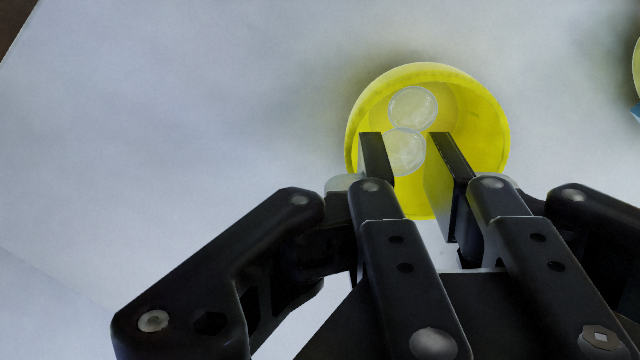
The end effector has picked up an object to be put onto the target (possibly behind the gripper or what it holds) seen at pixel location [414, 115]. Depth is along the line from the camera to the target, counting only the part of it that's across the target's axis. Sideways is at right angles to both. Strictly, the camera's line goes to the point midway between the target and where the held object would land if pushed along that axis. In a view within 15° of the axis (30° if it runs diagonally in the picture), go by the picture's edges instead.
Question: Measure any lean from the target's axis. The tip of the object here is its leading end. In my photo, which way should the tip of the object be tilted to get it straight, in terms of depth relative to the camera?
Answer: Away from the camera
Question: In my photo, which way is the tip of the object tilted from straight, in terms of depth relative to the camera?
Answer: Toward the camera
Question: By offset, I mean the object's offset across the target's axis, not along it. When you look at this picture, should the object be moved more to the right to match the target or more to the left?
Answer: right
